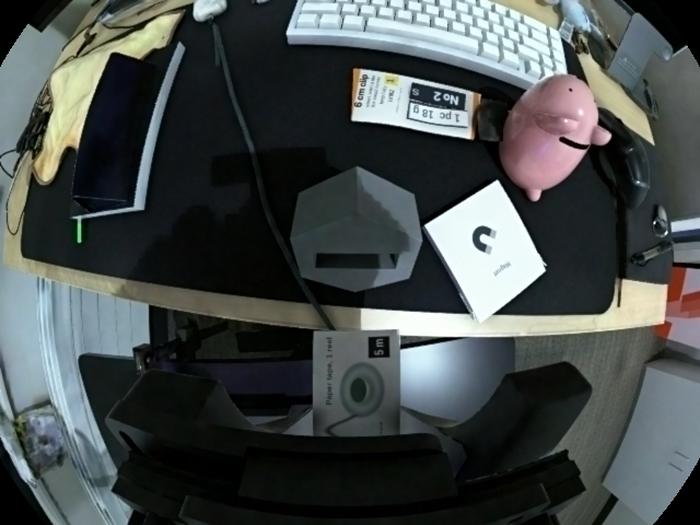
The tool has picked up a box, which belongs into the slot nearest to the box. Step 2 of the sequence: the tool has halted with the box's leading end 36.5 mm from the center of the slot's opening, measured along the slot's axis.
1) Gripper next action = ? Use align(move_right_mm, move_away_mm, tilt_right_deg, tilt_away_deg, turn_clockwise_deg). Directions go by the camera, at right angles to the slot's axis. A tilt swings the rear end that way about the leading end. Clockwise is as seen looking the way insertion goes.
align(-0.5, -18.8, -1, -13, 2)
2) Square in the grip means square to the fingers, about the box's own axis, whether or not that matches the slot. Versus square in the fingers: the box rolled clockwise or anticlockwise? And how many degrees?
2° anticlockwise
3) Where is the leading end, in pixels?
[356, 331]
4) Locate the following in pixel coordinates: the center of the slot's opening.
[355, 261]
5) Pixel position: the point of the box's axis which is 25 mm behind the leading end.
[356, 373]
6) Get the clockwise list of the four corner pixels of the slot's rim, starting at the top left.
[312, 252], [399, 253], [395, 269], [315, 268]
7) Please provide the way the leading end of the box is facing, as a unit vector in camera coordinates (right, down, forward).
[0.00, -0.94, 0.34]
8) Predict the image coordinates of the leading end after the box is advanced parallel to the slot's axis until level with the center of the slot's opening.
[356, 277]
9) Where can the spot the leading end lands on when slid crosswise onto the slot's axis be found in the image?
[355, 319]
